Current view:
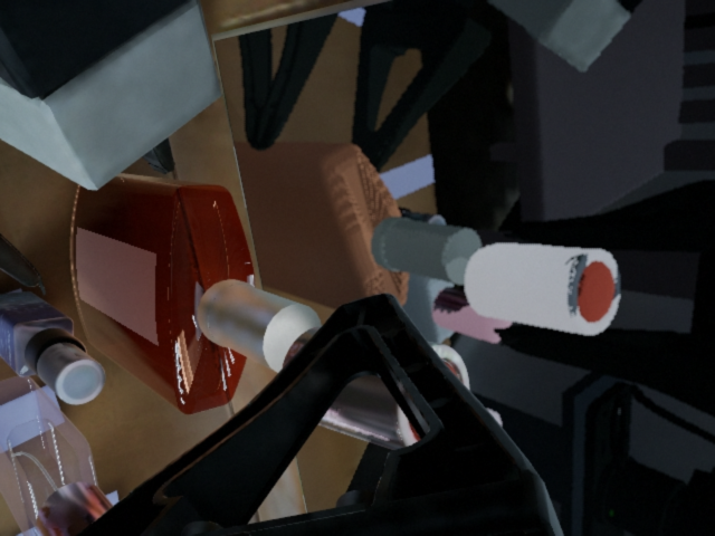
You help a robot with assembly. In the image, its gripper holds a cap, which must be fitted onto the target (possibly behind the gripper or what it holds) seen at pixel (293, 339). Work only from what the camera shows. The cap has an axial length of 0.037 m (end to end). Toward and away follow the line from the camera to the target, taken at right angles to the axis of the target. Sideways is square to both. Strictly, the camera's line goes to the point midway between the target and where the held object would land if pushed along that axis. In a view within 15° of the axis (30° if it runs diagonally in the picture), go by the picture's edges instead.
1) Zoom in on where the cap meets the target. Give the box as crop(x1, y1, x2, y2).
crop(240, 270, 420, 450)
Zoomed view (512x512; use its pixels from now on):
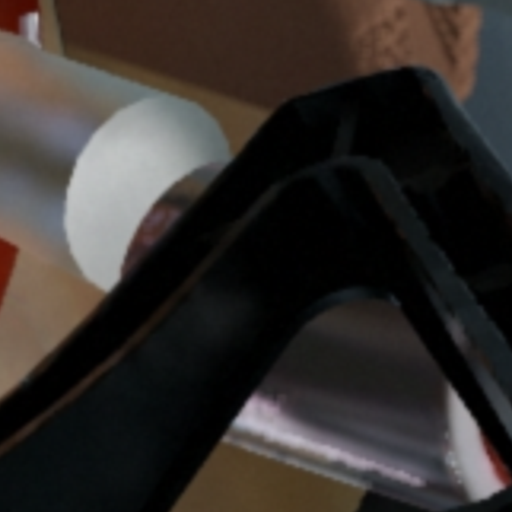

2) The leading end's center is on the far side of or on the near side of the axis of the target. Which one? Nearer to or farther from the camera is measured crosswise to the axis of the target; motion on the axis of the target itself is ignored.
Far side

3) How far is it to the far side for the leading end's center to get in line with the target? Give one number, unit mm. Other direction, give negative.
-3.9

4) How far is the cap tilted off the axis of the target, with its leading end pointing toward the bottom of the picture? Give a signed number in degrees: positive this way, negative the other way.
8.1

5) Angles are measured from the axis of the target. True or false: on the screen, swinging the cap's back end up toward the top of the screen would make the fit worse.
True
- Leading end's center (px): (222, 293)
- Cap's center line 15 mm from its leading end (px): (346, 323)
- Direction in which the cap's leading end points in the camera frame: [-0.69, -0.03, 0.72]
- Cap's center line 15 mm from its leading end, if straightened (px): (340, 350)
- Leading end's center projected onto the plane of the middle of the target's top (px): (159, 262)
